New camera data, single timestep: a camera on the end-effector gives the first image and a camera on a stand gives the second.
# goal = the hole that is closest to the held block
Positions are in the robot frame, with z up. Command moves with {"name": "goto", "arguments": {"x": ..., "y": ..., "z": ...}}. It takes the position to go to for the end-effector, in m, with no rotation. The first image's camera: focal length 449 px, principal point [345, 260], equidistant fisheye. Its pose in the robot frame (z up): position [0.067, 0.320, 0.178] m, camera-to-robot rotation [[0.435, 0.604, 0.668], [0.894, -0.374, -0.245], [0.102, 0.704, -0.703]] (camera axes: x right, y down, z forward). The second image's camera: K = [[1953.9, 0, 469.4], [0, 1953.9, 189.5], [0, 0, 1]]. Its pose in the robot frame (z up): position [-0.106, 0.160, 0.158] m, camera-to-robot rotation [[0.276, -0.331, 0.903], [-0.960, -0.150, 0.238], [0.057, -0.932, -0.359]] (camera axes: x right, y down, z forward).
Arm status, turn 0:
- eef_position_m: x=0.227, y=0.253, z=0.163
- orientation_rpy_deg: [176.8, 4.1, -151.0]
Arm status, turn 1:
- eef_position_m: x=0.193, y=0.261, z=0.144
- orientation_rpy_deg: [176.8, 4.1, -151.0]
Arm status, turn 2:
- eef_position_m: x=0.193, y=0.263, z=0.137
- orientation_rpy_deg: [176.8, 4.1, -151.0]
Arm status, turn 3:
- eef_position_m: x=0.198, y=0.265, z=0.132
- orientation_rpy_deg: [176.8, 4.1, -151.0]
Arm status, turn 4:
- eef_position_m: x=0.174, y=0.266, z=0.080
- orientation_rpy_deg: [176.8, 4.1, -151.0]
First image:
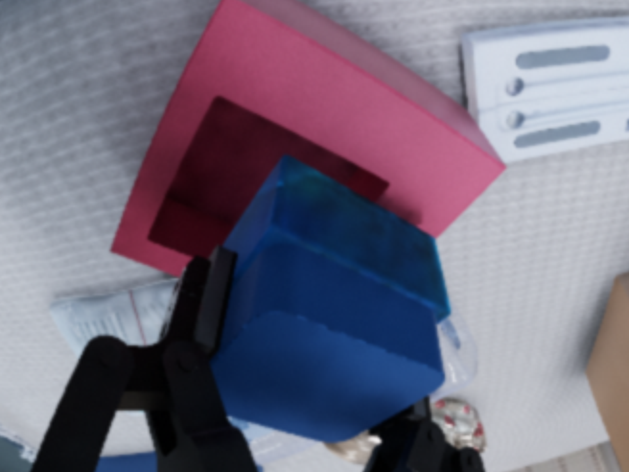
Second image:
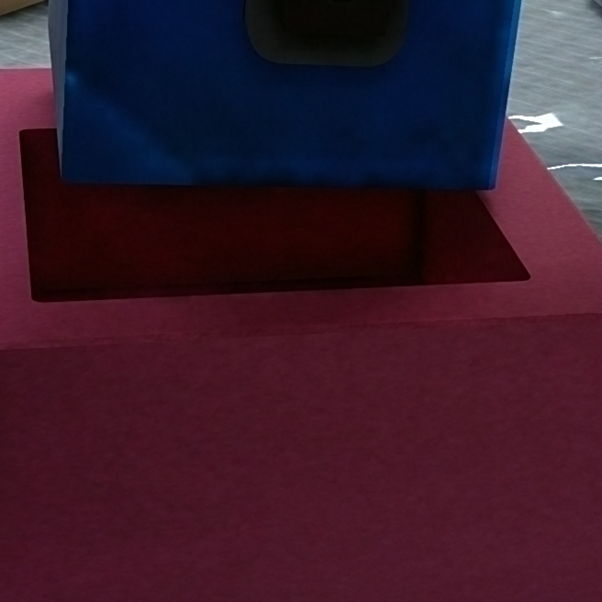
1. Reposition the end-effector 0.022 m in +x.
{"name": "goto", "arguments": {"x": 0.196, "y": 0.266, "z": 0.080}}

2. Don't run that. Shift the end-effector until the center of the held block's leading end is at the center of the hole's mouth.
{"name": "goto", "arguments": {"x": 0.150, "y": 0.257, "z": 0.073}}

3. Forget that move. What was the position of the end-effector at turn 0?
x=0.227, y=0.253, z=0.163
